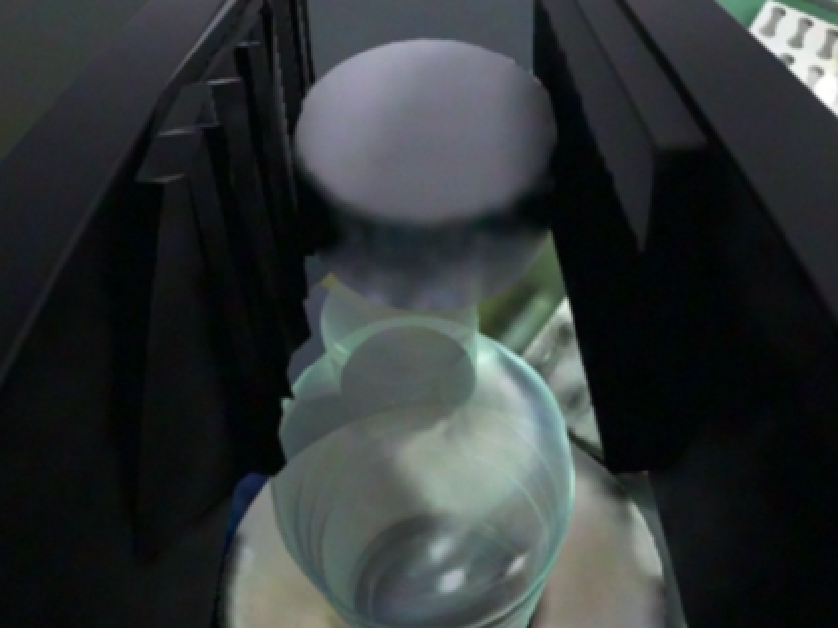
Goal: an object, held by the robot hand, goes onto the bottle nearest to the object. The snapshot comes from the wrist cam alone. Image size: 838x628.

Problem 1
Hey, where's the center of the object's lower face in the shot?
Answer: (429,214)
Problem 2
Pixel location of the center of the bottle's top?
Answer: (398,316)
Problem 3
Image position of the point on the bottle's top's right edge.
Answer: (478,308)
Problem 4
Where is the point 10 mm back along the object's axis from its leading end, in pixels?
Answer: (426,147)
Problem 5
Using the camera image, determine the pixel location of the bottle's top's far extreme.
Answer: (393,253)
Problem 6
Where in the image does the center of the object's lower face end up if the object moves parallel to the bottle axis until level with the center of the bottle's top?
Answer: (438,356)
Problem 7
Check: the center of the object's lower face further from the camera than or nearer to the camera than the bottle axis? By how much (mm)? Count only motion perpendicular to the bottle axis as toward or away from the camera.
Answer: 7.1 mm nearer
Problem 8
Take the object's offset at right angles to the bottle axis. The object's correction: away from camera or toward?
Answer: Away from the camera.
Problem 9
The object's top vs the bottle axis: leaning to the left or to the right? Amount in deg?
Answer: 0 deg
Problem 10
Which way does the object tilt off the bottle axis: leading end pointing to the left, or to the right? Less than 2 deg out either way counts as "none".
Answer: none
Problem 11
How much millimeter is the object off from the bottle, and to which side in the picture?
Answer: 4.8 mm to the right
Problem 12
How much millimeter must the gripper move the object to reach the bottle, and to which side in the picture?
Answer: 4.8 mm to the left
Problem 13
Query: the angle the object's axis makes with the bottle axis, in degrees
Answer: 1
